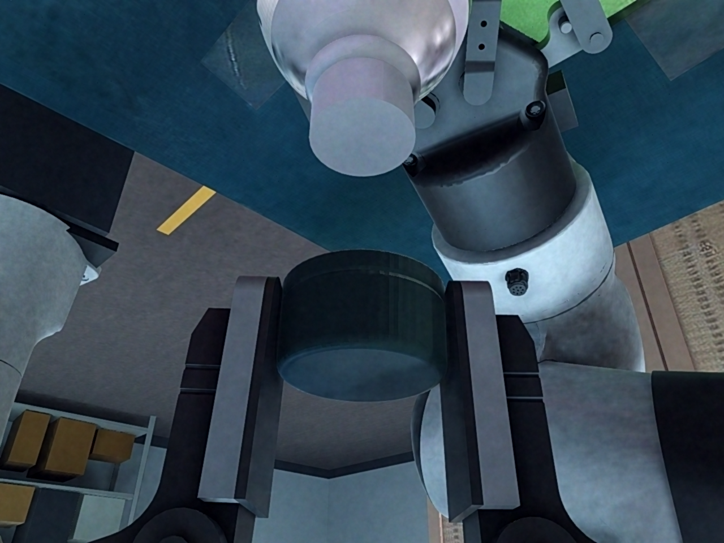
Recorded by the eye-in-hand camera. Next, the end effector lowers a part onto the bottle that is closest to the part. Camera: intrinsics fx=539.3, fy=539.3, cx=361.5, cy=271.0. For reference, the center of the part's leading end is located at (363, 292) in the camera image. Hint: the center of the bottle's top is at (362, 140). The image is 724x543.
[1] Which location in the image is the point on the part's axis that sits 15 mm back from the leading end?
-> (361, 364)

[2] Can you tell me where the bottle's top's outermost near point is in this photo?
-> (362, 97)

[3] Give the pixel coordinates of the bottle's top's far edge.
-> (362, 176)

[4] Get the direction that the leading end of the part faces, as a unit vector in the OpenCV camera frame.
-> [0.02, -0.85, 0.52]

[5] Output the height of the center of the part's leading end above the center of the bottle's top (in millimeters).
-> 48.0 mm

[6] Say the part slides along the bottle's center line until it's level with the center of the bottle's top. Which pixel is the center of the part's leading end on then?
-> (364, 120)

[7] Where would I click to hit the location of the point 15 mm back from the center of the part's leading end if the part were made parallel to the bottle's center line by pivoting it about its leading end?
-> (362, 364)

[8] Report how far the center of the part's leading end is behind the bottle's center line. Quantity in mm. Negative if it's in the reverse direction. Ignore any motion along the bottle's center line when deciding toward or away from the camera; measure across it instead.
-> -6.7

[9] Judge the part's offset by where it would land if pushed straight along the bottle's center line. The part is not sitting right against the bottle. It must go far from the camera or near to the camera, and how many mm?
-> Far from the camera, by 6.7 mm.

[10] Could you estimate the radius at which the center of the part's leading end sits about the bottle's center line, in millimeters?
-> 6.7 mm
